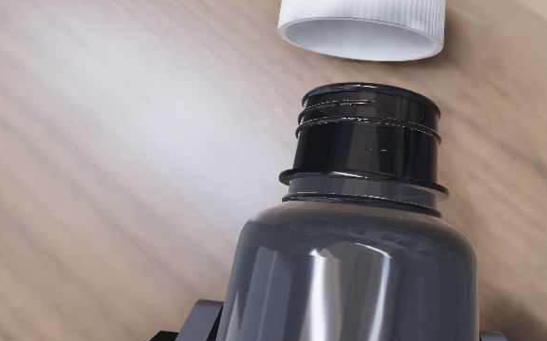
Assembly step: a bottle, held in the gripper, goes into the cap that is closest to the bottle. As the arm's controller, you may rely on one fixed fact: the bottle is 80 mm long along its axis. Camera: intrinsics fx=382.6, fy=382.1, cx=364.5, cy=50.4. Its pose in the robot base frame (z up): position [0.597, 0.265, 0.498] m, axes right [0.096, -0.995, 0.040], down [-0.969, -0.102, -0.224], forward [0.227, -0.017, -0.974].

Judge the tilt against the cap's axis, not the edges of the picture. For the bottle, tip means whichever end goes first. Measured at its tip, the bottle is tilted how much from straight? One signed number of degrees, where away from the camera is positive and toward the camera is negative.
+14°

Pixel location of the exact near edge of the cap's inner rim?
[360, 19]

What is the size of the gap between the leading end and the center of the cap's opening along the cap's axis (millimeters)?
13 mm

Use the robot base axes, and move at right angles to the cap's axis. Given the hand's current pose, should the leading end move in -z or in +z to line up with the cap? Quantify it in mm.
+z, 8 mm

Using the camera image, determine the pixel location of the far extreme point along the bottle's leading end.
[367, 126]

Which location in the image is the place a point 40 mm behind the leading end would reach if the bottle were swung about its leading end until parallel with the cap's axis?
[353, 295]

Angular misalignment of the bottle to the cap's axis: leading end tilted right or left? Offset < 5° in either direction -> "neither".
neither

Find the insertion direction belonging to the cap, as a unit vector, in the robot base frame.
[1.00, 0.00, 0.00]

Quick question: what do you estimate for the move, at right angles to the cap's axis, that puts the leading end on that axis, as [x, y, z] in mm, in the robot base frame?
[0.0, 4.1, 8.0]

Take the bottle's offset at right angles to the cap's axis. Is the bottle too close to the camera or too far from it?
Too far

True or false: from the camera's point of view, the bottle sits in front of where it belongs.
False

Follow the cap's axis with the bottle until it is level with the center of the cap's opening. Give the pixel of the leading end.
[376, 52]

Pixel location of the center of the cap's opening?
[360, 43]

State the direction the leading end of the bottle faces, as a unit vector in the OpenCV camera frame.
[0.10, -0.88, 0.46]

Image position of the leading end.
[371, 107]

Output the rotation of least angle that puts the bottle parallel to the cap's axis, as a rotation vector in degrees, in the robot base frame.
[0, -14, 1]
